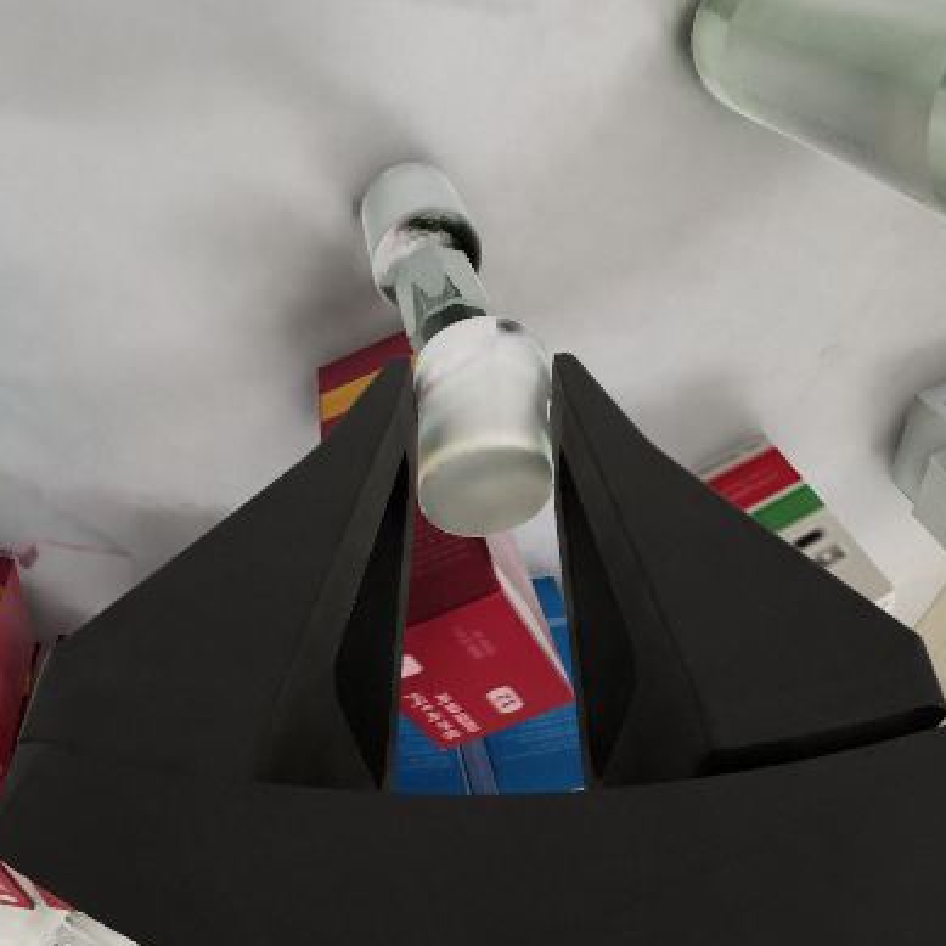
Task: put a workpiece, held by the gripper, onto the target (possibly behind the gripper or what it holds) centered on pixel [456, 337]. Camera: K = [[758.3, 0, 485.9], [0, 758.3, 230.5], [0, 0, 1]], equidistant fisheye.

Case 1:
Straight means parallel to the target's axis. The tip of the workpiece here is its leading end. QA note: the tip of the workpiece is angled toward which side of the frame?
Right
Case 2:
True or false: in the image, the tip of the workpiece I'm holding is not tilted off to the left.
True
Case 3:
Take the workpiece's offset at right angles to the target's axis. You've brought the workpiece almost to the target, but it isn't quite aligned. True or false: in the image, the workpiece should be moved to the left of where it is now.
True
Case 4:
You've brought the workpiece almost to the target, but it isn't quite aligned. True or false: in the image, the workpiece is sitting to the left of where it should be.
False
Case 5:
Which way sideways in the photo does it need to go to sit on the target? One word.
left
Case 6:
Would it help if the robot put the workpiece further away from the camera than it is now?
Yes
